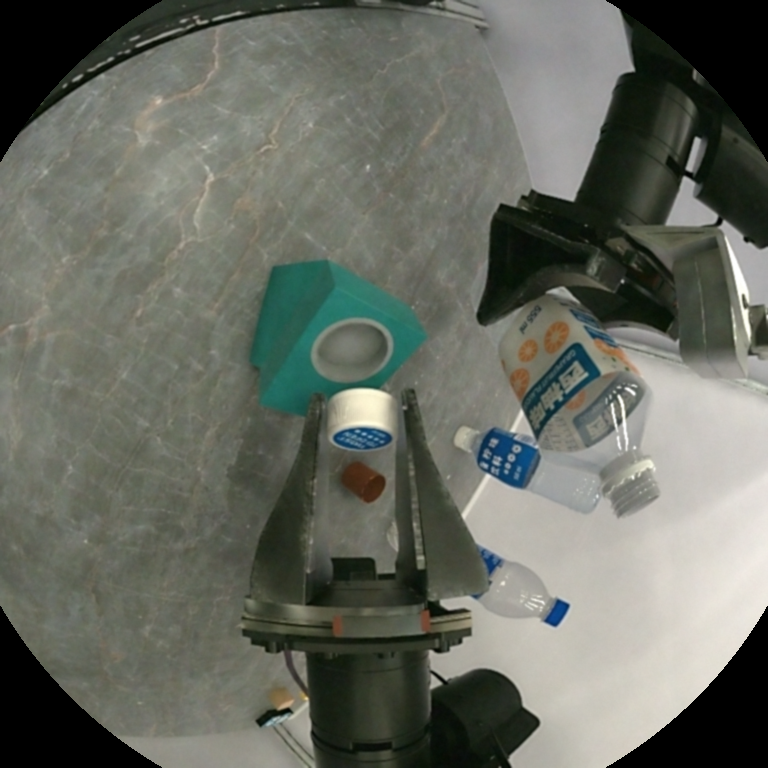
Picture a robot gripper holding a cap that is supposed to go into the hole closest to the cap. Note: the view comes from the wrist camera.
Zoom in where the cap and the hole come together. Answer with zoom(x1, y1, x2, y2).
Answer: zoom(270, 290, 440, 460)
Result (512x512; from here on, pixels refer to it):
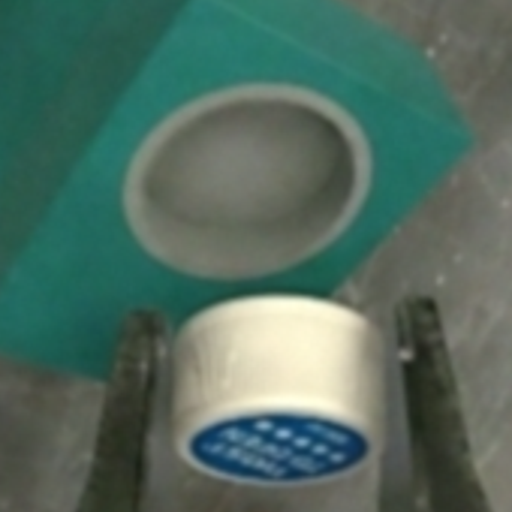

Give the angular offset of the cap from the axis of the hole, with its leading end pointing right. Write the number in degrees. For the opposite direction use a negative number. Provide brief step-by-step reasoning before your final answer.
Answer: Leading end at (279, 351)
10 mm back along its center line: (278, 413)
If it were straight, that would be at (294, 405)
The difference has a component of 17.2 px left
At about 7.14 px/mm, that's 17.2 / 7.14 = 2.4 mm
Its back end leans asin(2.4 / 10) = 14° that way, so its leading end points right
Final answer: 14

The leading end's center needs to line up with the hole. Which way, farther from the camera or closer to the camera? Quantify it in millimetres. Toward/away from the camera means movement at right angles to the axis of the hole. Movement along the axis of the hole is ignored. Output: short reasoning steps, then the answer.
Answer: Leading end at (279, 351), hole at (249, 189)
Gap along the axis ≈ 22.6 mm
Pushed straight in, it lands at (250, 245)
Its miss has a component of 54.1 px farther from the camera
Scale that way ≈ 4.62 px/mm
Offset = 54.1 / 4.62 = 11.7 mm
Final answer: closer, 11.7 mm

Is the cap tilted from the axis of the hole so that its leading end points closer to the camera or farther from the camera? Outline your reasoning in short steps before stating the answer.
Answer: If it were straight, the cap would be seen about 52° from end-on
It's seen about 62° from end-on
Its back end leans 62 - 52 = 10° farther from the camera, so its leading end points closer to the camera
Final answer: closer

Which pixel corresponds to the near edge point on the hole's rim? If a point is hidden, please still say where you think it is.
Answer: (227, 103)

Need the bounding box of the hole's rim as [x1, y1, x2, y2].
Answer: [140, 98, 355, 267]

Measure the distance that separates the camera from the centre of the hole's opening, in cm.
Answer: 14.1 cm
